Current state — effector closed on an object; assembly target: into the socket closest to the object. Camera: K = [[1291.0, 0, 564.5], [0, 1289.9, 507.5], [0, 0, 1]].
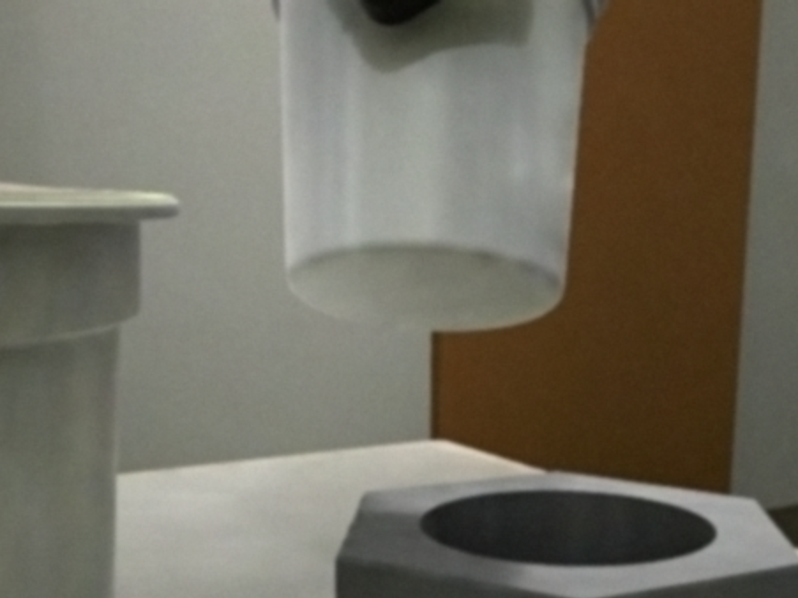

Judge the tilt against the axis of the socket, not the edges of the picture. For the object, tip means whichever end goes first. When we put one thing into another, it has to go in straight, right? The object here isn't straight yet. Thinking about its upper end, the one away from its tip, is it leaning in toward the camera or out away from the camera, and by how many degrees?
Out away from the camera, 22 degrees.
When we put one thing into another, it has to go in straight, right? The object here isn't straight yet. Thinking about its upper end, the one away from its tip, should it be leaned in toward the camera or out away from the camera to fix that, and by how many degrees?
In toward the camera, 22 degrees.
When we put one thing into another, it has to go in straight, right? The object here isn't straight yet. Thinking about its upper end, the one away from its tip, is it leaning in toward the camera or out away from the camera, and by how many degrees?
Out away from the camera, 22 degrees.
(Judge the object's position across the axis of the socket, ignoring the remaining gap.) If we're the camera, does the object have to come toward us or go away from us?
toward us
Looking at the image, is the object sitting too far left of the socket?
Yes
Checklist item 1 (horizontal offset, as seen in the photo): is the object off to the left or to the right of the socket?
Left
